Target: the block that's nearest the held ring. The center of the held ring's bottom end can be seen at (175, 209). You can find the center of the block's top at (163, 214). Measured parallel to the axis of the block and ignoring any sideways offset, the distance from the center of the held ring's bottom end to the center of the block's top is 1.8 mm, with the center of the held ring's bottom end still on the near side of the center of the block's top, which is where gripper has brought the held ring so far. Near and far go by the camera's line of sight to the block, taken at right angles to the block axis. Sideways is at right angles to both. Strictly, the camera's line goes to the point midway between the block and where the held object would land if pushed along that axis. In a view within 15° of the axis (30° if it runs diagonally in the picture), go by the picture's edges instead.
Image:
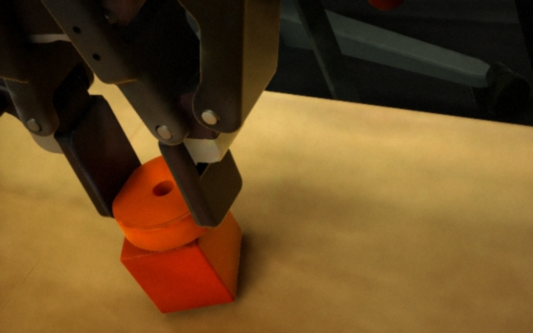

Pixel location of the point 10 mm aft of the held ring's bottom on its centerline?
(164, 188)
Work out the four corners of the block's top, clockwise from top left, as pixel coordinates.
(133, 186), (207, 169), (197, 244), (118, 260)
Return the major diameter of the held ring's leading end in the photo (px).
113 px
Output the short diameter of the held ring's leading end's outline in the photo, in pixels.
69 px
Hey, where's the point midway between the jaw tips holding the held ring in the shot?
(173, 203)
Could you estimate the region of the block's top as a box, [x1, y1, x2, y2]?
[118, 169, 207, 260]
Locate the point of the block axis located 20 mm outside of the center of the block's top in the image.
(137, 175)
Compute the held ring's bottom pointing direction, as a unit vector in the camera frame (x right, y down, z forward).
[0.31, 0.72, 0.62]
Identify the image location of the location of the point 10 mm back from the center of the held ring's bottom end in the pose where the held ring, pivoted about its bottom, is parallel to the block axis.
(162, 190)
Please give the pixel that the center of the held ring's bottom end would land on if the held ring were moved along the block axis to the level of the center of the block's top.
(177, 213)
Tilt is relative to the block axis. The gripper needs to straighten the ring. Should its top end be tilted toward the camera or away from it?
toward
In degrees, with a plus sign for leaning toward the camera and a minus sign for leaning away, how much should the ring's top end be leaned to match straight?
+3°
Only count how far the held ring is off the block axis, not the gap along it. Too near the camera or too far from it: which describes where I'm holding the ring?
Too near the camera.
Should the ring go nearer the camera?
No
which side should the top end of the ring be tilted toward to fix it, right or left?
left
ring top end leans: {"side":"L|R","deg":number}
{"side":"R","deg":4}
